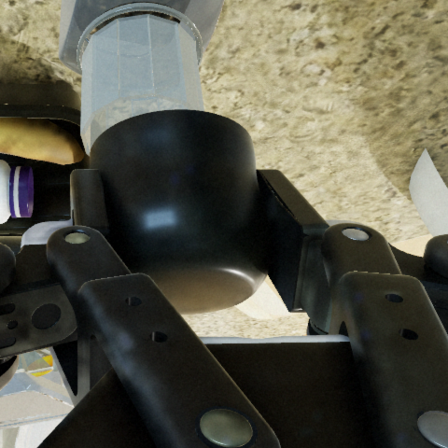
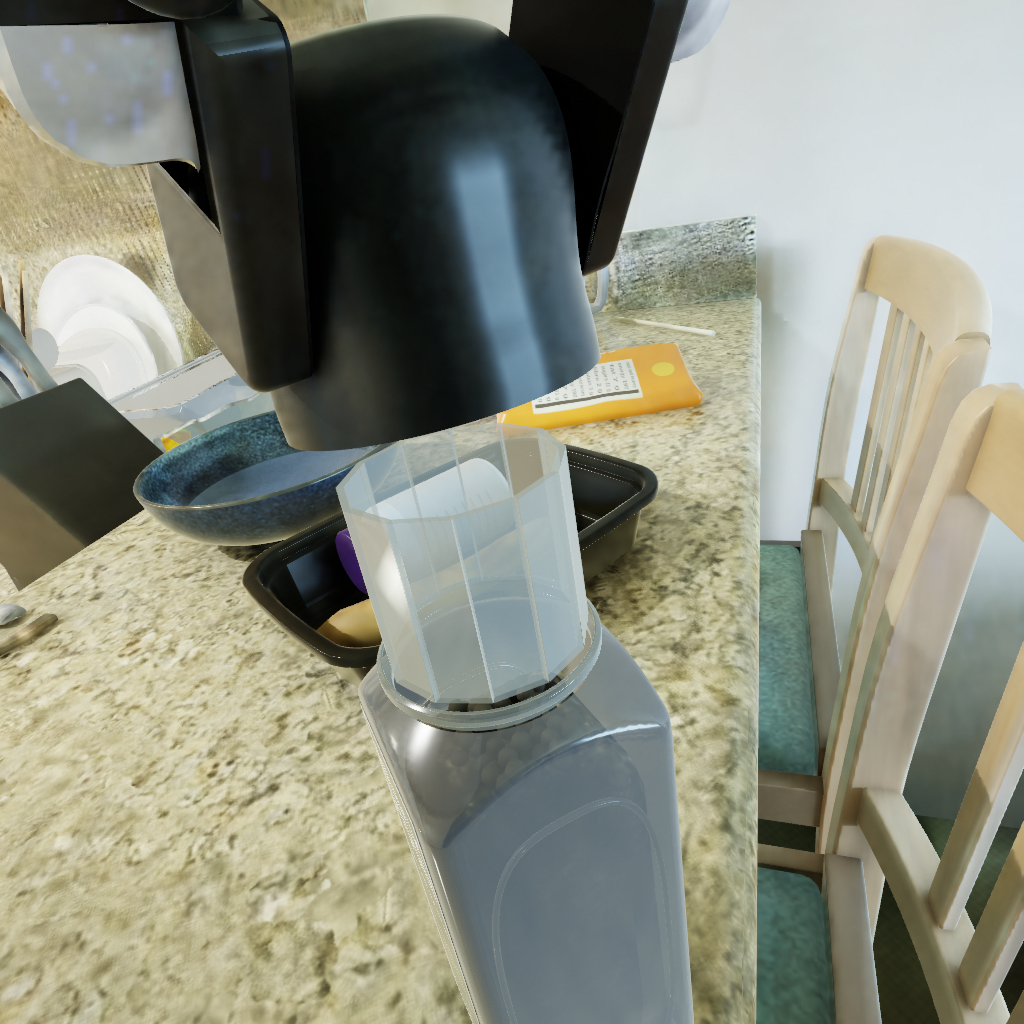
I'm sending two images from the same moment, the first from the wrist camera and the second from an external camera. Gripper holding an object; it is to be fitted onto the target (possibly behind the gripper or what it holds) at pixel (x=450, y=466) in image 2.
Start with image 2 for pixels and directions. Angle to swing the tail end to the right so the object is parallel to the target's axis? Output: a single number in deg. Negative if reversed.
4

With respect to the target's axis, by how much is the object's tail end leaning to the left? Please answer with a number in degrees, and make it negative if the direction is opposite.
4

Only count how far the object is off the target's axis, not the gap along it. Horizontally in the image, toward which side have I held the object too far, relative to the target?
The right.

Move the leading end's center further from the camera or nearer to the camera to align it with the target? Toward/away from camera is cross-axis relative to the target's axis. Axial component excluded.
further

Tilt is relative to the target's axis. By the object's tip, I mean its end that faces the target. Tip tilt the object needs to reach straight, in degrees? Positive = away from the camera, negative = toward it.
+6°

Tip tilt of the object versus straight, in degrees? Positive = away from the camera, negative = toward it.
-6°
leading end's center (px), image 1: (170, 155)
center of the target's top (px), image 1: (143, 137)
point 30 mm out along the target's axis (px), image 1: (148, 216)
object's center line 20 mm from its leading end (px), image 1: (174, 219)
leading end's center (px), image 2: (443, 391)
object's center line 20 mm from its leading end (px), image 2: (402, 249)
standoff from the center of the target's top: 17.5 mm
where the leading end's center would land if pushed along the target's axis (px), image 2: (466, 498)
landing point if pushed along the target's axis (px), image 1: (166, 110)
